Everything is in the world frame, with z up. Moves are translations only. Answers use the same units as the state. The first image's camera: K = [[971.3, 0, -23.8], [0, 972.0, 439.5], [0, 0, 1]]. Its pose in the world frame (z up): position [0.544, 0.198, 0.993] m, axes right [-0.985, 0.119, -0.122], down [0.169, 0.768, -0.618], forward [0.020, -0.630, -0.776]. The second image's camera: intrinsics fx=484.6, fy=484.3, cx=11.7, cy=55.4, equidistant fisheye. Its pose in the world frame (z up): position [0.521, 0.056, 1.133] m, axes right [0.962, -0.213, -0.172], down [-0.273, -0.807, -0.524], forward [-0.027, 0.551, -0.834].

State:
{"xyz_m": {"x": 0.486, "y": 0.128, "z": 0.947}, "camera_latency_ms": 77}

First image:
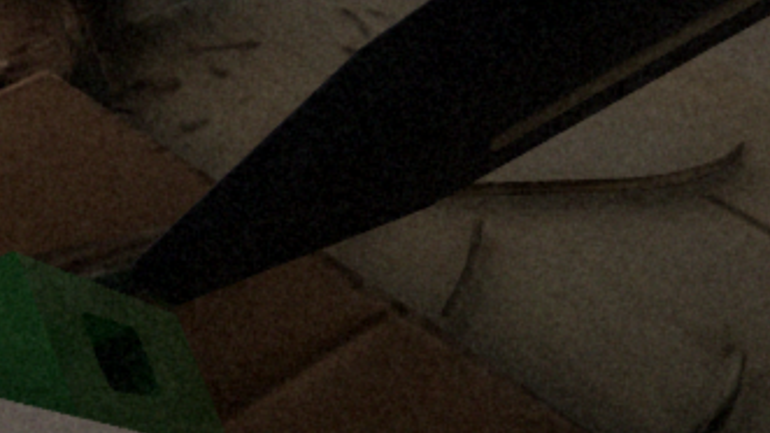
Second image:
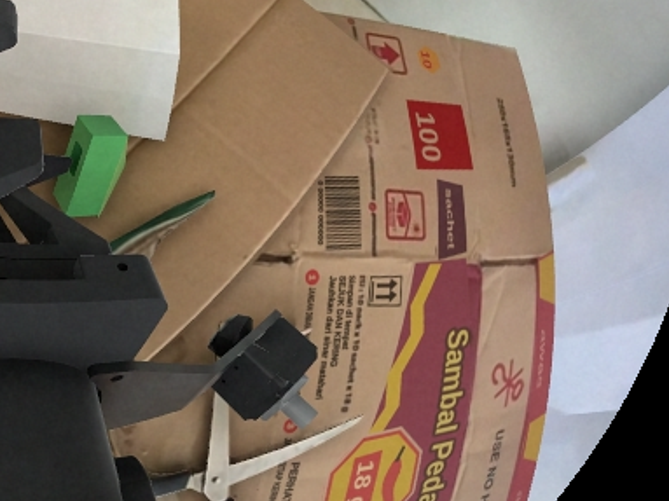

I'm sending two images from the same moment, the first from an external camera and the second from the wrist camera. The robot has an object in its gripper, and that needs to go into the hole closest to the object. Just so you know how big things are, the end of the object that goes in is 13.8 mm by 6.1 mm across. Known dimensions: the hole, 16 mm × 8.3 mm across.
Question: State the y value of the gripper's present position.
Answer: 0.128 m
